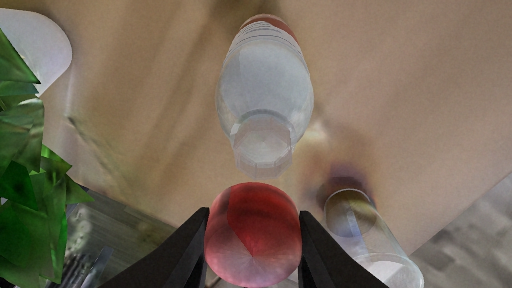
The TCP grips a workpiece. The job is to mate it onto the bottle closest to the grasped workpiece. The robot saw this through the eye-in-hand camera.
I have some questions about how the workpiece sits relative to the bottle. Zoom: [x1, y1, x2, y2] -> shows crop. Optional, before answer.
[130, 50, 360, 280]
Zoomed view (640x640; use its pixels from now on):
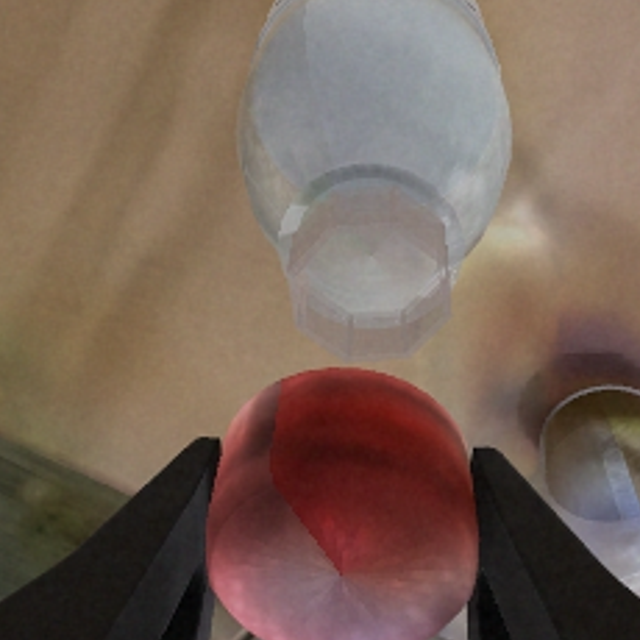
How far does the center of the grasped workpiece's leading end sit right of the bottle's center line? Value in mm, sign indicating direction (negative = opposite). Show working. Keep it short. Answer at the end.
Leading end at [345, 470], bottle at [369, 295]
Gap along the axis ≈ 33.7 mm
Pushed straight on, it lands at [351, 326]
Its miss has a component of 16.6 px left
Scale that way ≈ 6.27 px/mm
Offset = 16.6 / 6.27 = 2.6 mm
So: -2.6
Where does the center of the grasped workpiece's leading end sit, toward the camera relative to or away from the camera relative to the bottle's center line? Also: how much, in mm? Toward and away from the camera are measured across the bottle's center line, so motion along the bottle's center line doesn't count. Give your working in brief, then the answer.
Leading end at [345, 470], bottle at [369, 295]
Gap along the axis ≈ 33.7 mm
Pushed straight on, it lands at [351, 326]
Its miss has a component of 31.4 px away from the camera
Scale that way ≈ 5.3 px/mm
Offset = 31.4 / 5.3 = 5.9 mm
So: Away, 5.9 mm
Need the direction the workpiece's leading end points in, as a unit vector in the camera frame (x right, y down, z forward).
[0.02, -0.48, 0.88]
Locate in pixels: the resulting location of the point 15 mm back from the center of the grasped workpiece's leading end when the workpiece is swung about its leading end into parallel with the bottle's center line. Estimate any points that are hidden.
[341, 561]
